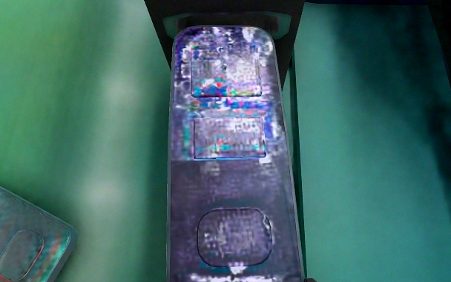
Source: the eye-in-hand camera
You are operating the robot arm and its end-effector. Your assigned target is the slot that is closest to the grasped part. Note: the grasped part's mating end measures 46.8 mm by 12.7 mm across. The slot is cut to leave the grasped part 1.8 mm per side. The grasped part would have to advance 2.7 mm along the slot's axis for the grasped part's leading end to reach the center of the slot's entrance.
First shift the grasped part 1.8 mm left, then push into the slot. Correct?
Not yet. That move goes the wrong way. Tilt the grasped part's tail end 3 degrees left, pivoting on its leading end. Roll it 5 degrees counterclockwise, as seen from its tail end. Move the grasped part 1.8 mm right. Then slide it straight in.

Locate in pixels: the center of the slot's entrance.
[226, 27]

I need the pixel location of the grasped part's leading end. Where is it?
[222, 31]

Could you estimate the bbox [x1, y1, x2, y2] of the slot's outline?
[174, 14, 279, 39]

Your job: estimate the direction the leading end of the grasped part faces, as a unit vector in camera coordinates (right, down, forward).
[-0.04, -0.93, 0.37]

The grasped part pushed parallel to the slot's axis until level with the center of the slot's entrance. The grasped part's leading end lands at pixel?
[222, 26]
